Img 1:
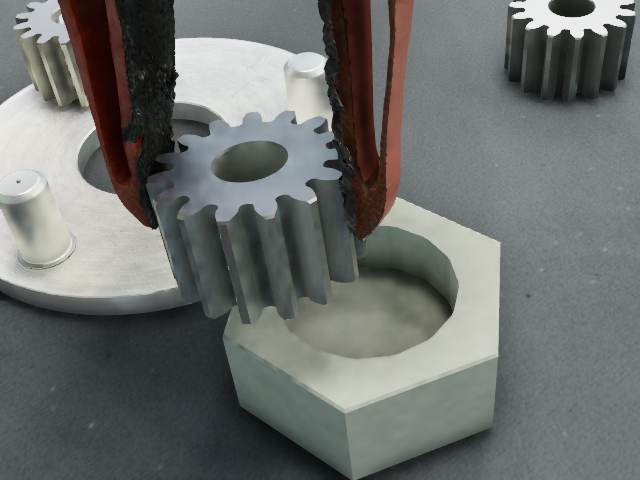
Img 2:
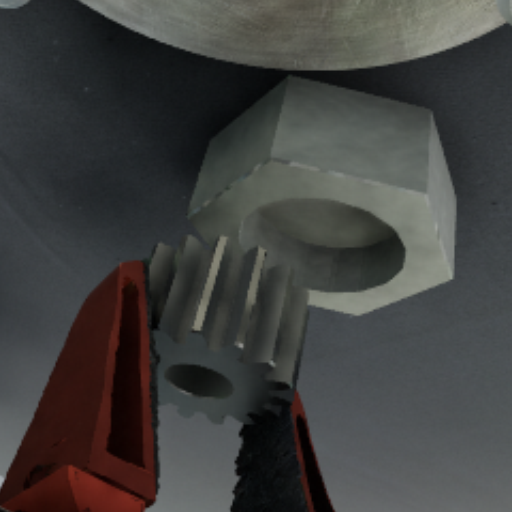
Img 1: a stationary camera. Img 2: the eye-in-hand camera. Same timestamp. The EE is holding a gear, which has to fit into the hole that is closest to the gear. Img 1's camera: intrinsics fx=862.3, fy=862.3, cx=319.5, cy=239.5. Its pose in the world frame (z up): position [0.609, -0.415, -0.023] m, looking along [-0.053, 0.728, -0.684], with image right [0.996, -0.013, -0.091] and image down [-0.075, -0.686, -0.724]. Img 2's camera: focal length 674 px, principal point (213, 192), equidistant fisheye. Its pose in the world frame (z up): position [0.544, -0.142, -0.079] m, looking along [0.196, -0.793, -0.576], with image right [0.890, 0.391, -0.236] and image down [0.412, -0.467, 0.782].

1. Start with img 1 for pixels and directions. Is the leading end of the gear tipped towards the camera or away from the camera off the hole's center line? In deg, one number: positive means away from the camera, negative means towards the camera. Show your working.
Leading end at (270, 259)
20 mm back along its center line: (254, 183)
If it were straight, that would be at (257, 189)
The difference has a component of 7.6 px away from the camera
At about 3.11 px/mm, that's 7.6 / 3.11 = 2.4 mm
Its rear end leans asin(2.4 / 20) = 7° that way, so its leading end points towards the camera
Answer: -7
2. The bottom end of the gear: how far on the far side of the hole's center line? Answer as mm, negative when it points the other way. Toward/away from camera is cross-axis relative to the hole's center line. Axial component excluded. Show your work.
Img 1: leading end at (270, 259), hole at (366, 286)
Img 2: leading end at (223, 291), hole at (321, 250)
Let g be the gap along the axis, d the offset away from img 1's camera, and s the offset to the right in img 1
s ≈ -20.8 mm
In img 1 it looks 7.5 mm out along the axis: 0.69 g + 0.72 d + 0.05 s = 7.5
In img 2 it looks 14.1 mm out along the axis: 0.84 g - 0.5 d + 0.2 s = 14.1
Solving: g = 18.3 mm, d = -5.7 mm
Answer: -5.7
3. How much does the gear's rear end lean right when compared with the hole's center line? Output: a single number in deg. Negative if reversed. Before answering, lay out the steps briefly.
Leading end at (270, 259)
20 mm back along its center line: (254, 183)
If it were straight, that would be at (257, 189)
The difference has a component of 3.3 px left
At about 4.91 px/mm, that's 3.3 / 4.91 = 0.7 mm
Its rear end leans asin(0.7 / 20) = 2° that way, so its leading end points right
Answer: -2
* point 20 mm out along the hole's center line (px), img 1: (361, 224)
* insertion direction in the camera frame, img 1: [0.09, 0.72, 0.68]
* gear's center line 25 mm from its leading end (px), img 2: (199, 381)
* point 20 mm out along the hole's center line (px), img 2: (308, 318)
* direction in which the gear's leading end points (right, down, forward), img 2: [0.23, -0.70, 0.67]
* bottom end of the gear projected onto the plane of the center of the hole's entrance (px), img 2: (240, 230)
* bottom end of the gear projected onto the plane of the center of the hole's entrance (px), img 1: (280, 315)
